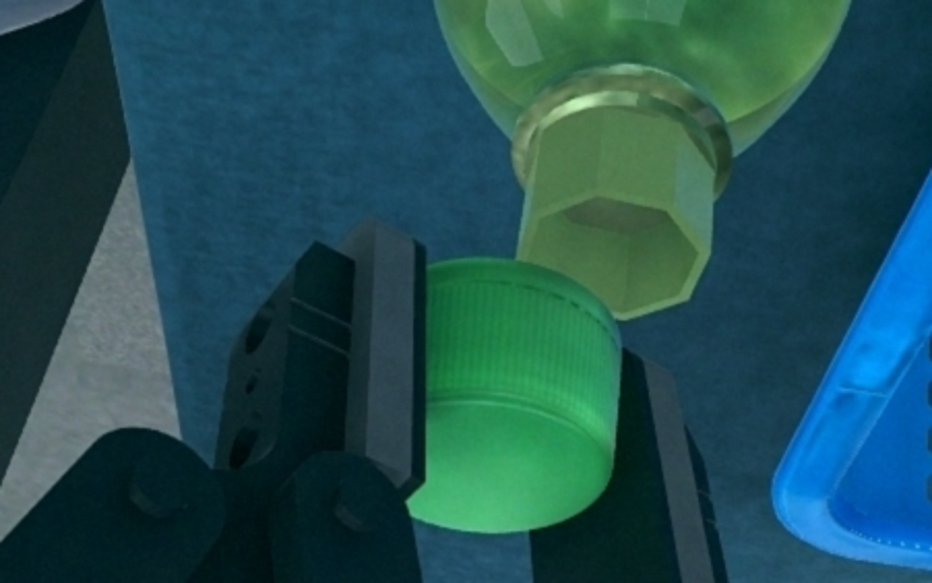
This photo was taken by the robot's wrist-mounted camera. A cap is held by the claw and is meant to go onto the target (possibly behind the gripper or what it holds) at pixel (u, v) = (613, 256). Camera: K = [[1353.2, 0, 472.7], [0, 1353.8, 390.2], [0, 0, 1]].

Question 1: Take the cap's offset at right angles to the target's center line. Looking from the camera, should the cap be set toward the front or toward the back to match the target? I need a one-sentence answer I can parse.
It should be set toward the back.
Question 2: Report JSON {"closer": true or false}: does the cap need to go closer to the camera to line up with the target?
{"closer": false}
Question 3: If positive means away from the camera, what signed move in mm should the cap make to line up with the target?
+3.3 mm
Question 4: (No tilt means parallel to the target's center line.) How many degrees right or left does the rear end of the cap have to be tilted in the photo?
3.5° left.
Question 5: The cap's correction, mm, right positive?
13.6 mm
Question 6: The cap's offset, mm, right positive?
-13.6 mm
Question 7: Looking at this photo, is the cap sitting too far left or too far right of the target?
It's sitting too far left.
